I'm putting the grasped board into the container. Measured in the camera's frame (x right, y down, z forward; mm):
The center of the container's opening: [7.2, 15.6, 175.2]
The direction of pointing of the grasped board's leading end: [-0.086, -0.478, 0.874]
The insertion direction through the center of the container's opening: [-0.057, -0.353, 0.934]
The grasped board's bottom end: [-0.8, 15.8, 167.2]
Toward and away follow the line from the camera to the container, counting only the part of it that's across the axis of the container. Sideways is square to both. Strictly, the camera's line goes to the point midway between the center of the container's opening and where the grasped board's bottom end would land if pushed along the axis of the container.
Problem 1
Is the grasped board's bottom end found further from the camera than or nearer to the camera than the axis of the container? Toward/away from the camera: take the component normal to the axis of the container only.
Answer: Nearer

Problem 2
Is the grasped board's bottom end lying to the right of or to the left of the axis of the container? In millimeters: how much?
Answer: 7.9 mm left

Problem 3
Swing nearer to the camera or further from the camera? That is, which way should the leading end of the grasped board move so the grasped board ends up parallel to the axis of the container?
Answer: Further
